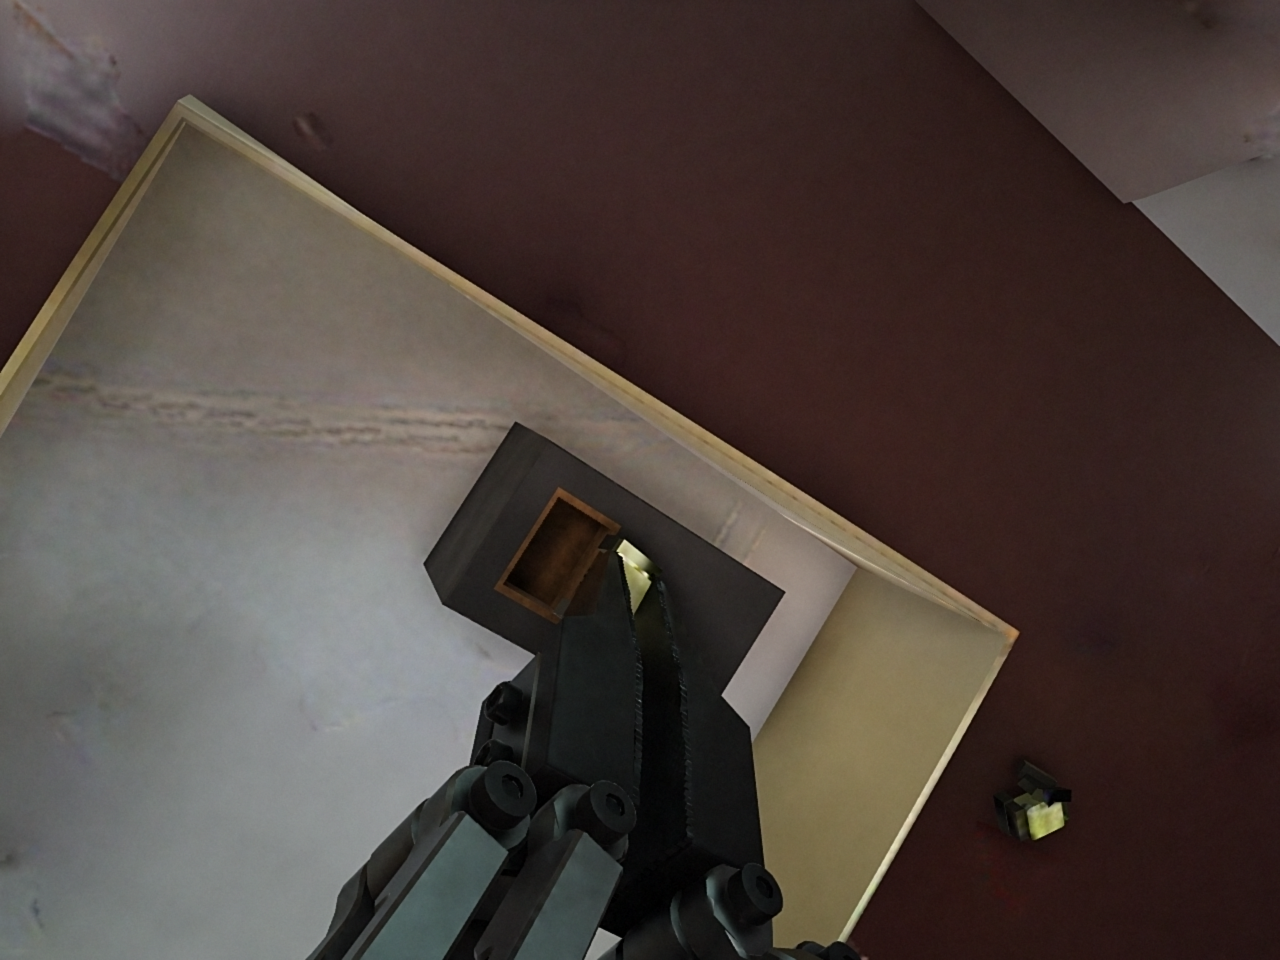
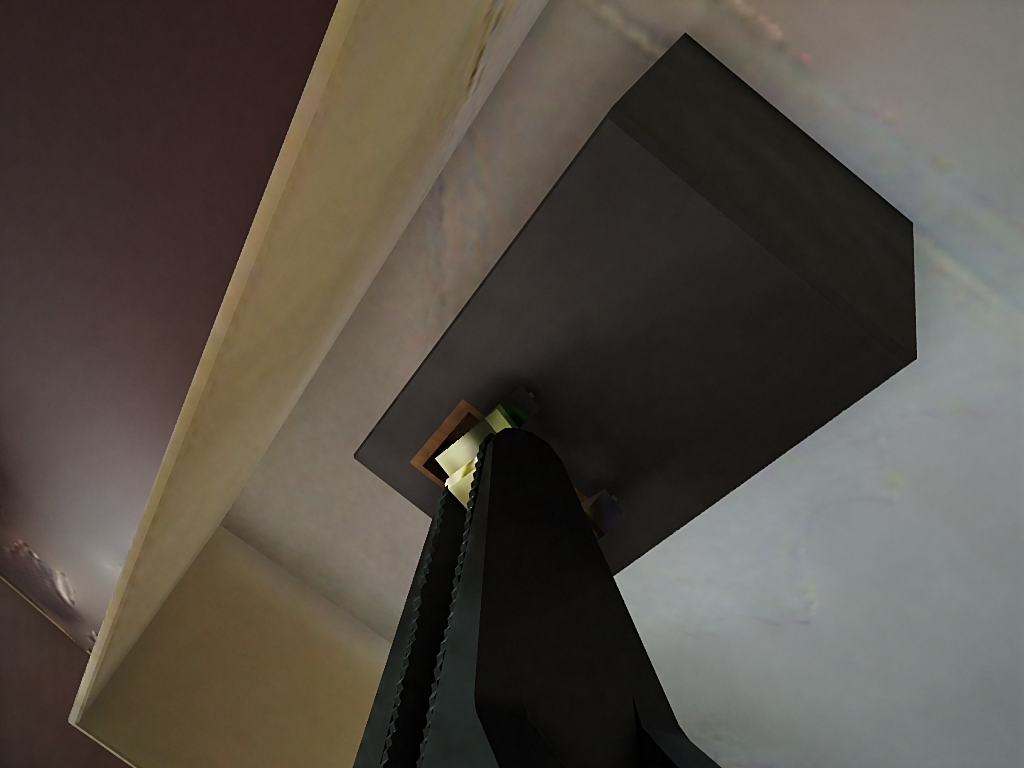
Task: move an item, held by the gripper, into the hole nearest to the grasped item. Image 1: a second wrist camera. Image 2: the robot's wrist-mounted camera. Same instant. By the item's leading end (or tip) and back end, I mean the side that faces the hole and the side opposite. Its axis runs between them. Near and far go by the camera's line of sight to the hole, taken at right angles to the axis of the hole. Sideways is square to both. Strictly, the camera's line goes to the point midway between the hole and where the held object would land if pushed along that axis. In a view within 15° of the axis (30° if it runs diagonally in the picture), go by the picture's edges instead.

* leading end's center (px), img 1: (598, 589)
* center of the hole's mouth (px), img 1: (558, 557)
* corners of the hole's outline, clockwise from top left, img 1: (558, 496), (612, 530), (558, 616), (502, 584)
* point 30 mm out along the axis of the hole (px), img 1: (607, 605)
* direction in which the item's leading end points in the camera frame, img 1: [-0.42, 0.00, 0.91]
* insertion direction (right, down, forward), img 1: [-0.31, -0.16, 0.94]
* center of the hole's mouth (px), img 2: (504, 487)
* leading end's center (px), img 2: (549, 462)
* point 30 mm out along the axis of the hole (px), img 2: (378, 702)
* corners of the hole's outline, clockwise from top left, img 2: (468, 411), (592, 510), (537, 556), (422, 465)
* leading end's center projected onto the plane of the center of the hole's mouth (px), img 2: (553, 453)
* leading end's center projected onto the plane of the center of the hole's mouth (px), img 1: (595, 586)
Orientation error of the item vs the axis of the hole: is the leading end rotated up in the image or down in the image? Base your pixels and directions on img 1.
down
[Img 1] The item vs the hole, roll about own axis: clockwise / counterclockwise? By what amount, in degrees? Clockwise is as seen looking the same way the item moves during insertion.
6.9° clockwise
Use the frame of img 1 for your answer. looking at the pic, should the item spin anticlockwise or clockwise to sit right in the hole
anticlockwise
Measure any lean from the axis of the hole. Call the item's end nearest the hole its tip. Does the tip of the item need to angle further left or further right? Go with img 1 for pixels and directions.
Further right
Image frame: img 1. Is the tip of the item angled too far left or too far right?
Too far left
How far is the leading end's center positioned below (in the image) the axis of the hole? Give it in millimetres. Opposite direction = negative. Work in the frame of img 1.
5.9
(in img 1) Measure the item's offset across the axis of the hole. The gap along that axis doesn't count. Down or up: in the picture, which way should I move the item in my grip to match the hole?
up
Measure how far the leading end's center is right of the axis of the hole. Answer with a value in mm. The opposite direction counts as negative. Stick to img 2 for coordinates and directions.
2.9
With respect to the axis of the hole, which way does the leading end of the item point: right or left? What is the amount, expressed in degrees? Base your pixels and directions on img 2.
11.0° right
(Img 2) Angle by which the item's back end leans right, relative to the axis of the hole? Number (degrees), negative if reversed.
-11.0
